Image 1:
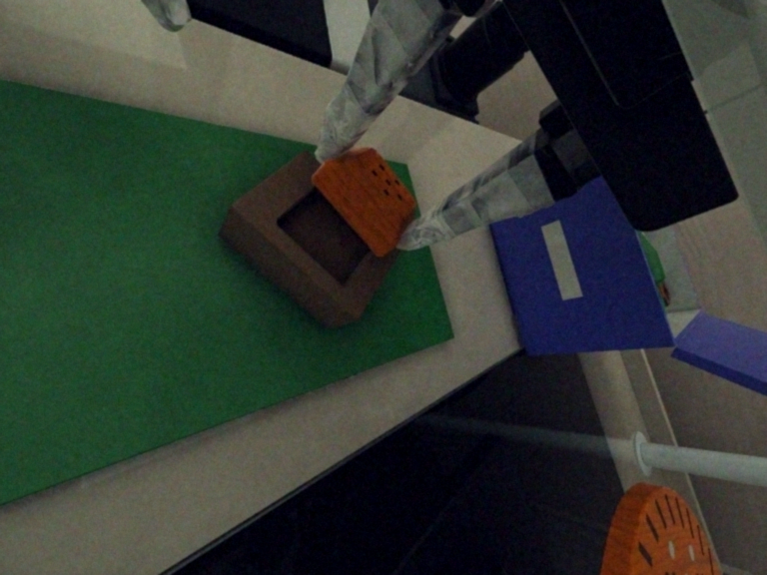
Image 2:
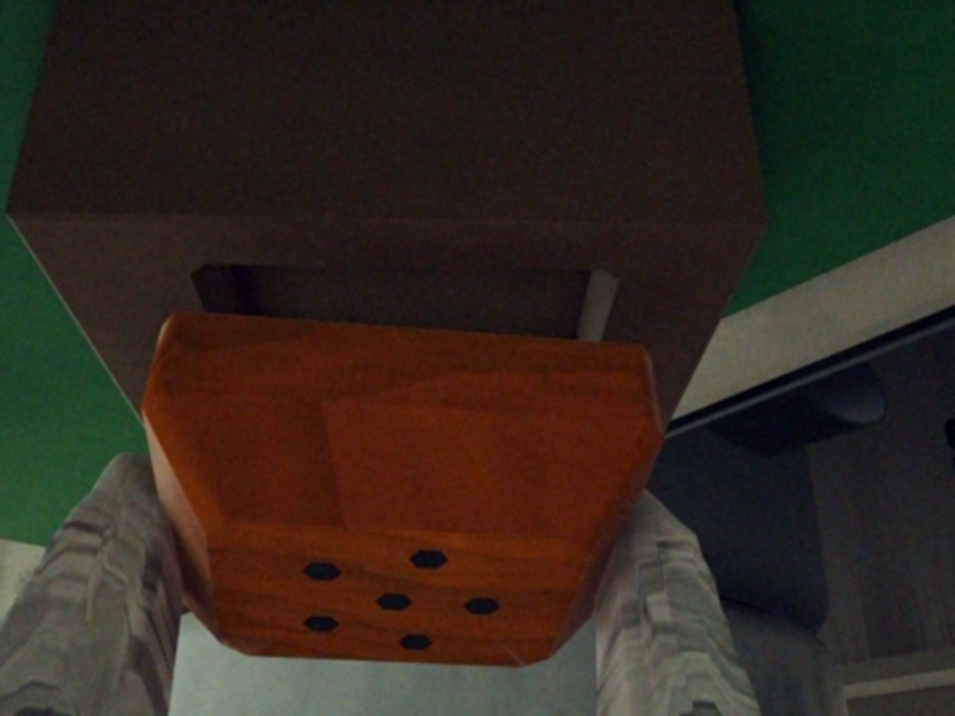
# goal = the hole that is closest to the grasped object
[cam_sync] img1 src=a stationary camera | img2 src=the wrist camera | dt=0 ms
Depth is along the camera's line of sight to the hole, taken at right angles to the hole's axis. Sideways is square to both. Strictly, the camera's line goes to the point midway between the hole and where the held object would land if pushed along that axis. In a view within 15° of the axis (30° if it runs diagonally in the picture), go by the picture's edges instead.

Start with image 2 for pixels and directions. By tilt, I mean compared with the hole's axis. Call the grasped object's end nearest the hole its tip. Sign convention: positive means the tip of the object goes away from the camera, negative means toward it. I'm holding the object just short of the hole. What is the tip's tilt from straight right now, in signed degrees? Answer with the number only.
15
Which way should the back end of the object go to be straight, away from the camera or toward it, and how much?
Away from the camera, 15 degrees.
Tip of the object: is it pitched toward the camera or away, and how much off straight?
Away, 15°
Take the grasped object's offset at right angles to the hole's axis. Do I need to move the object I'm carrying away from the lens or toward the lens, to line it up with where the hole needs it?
I need to move it away from the lens.
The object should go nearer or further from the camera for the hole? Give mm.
Further, 10.5 mm.
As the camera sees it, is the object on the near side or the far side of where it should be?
the near side
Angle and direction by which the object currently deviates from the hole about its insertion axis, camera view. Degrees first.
5° clockwise
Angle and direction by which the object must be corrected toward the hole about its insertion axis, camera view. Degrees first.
5° counterclockwise
